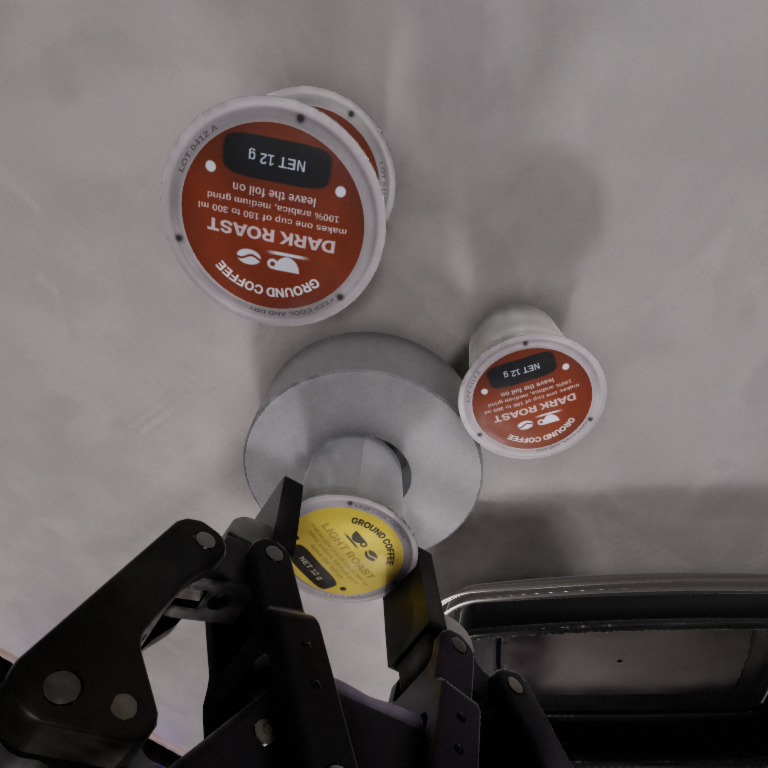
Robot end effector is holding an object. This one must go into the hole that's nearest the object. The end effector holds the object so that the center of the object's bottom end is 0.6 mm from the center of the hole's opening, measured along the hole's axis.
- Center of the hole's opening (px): [362, 475]
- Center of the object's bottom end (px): [356, 469]
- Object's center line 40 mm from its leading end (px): [344, 542]
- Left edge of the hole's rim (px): [312, 468]
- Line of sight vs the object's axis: 39 degrees
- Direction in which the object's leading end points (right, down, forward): [0.05, -0.50, 0.87]
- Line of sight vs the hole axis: 39 degrees
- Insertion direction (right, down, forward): [0.06, -0.49, 0.87]
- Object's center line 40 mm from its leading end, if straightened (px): [343, 542]
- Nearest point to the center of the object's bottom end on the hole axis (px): [361, 476]
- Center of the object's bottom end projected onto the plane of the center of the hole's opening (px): [356, 468]
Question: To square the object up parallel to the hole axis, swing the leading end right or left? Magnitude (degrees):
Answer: 0 degrees
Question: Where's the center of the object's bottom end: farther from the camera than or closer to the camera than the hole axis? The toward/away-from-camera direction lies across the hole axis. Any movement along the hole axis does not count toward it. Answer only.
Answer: Closer
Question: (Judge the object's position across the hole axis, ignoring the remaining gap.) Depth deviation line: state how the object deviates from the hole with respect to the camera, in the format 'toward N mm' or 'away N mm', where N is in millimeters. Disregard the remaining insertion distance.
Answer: toward 3.0 mm
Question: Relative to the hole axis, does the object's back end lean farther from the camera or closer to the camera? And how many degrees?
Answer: 0 degrees
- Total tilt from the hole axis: 0 degrees
